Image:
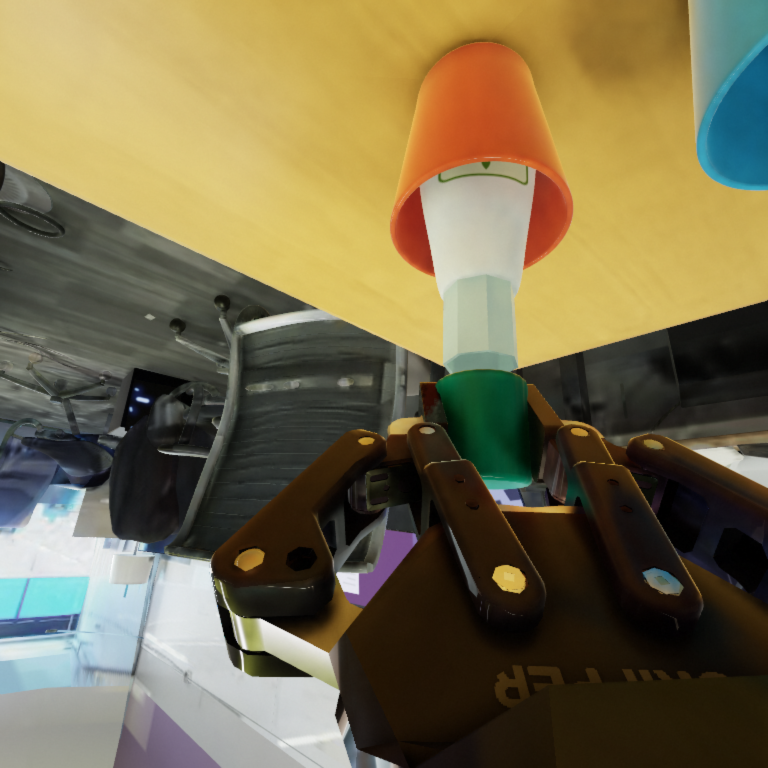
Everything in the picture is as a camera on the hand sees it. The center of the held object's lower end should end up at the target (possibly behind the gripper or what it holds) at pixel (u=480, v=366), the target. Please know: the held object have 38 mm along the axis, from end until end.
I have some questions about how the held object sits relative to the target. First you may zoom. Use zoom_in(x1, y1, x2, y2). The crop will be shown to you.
zoom_in(400, 310, 590, 500)
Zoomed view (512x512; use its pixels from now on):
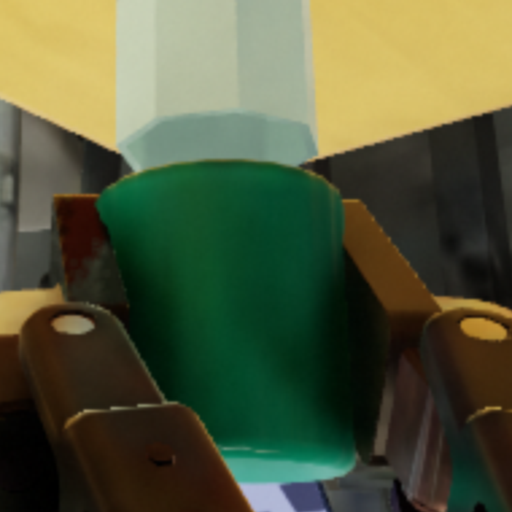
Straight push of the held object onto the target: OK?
Yes. It's lined up and straight, so guide it straight on.
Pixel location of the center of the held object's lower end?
x=215, y=199
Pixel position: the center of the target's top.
x=216, y=150
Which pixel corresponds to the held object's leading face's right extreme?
x=341, y=195
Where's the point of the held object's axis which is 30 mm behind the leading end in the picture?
x=222, y=409
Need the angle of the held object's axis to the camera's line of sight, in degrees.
70°
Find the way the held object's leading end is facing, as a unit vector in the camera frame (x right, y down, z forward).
[0.05, -0.94, 0.34]
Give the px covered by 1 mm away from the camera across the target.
2.7
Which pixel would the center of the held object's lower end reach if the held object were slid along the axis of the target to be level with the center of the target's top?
x=213, y=152
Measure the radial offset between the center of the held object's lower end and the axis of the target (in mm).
1 mm
